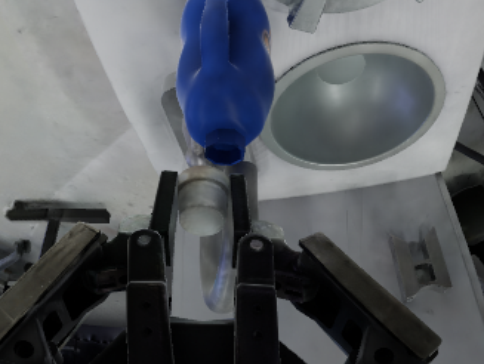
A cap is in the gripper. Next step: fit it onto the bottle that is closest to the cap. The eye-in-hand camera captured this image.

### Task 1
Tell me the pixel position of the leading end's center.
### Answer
(203, 185)
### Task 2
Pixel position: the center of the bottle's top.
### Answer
(224, 154)
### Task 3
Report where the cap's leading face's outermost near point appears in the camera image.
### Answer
(203, 164)
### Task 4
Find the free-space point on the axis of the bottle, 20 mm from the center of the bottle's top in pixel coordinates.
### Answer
(224, 191)
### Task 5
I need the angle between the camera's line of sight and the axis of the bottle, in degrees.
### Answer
55°
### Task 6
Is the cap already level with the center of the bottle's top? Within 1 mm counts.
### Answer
no
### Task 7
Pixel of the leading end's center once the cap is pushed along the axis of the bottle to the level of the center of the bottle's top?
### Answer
(204, 159)
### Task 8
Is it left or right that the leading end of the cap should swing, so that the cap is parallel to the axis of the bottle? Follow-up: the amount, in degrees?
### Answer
0°
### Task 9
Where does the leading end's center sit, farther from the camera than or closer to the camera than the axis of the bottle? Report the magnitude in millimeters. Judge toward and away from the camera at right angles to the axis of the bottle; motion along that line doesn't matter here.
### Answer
farther, 5.1 mm
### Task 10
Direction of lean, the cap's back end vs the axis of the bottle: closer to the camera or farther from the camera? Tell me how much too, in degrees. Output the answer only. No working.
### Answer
closer, 20°
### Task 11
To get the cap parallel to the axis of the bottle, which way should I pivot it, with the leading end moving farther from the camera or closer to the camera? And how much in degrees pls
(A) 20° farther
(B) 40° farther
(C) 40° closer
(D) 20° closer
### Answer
D
